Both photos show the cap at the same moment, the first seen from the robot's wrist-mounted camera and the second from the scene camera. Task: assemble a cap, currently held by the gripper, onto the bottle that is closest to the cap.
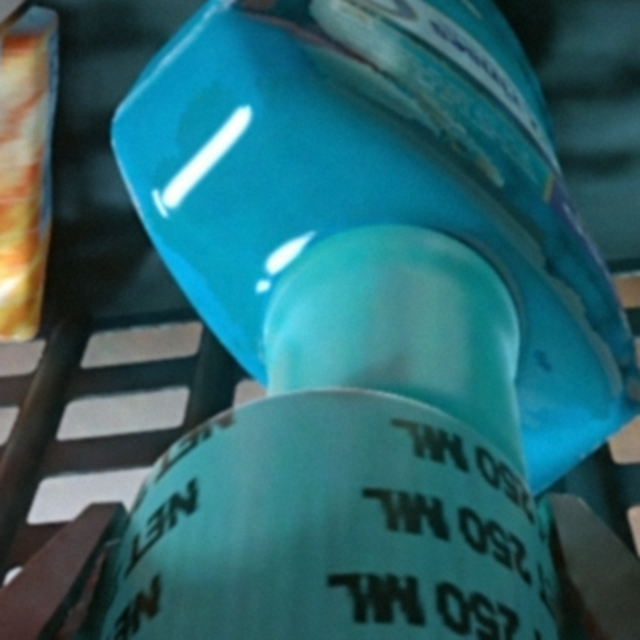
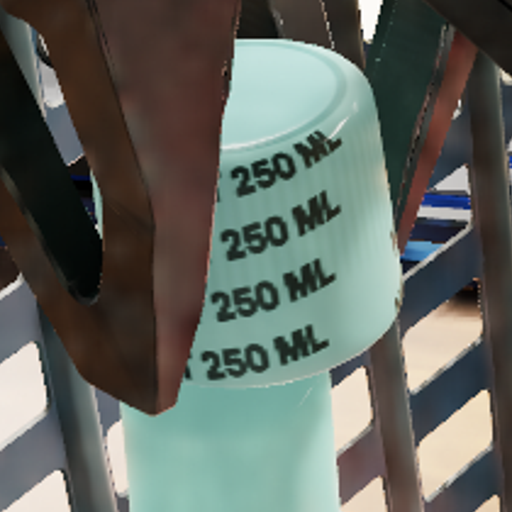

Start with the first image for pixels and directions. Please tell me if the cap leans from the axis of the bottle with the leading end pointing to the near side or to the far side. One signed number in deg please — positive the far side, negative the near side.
-4
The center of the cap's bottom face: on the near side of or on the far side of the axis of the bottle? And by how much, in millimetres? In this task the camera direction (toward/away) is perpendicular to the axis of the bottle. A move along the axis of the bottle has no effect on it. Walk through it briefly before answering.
The first image: leading end at (335, 544), bottle at (391, 516)
The second image: leading end at (258, 315), bottle at (223, 367)
Let g be the gap along the axis, d the offset away from the first image's camera, and s the offset to the right in the first image
s ≈ -4.6 mm
In the first image it looks 2.2 mm out along the axis: 0.63 g + 0.77 d + 0.03 s = 2.2
In the second image it looks 4.5 mm across the axis (right is positive): -0.64 d - 0.77 s = 4.5
Solving: g = 5.5 mm, d = -1.5 mm
=> 1.5 mm to the near side
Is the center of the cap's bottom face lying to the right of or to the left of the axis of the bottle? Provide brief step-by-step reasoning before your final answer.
Leading end at (335, 544), bottle at (391, 516)
Gap along the axis ≈ 5.6 mm
Pushed straight on, it lands at (338, 499)
Its miss has a component of 53.2 px left
Scale that way ≈ 11.65 px/mm
Offset = 53.2 / 11.65 = 4.6 mm
=> Left
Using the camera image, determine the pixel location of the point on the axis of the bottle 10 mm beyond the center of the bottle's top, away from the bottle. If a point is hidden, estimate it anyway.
(391, 600)
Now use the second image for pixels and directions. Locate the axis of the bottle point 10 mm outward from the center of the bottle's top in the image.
(216, 294)
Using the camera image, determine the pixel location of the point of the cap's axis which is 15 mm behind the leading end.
(242, 201)
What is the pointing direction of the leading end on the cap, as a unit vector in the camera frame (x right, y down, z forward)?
[0.14, 0.85, 0.51]
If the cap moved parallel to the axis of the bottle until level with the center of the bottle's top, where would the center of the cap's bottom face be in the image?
(261, 356)
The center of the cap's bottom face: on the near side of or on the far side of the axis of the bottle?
Far side
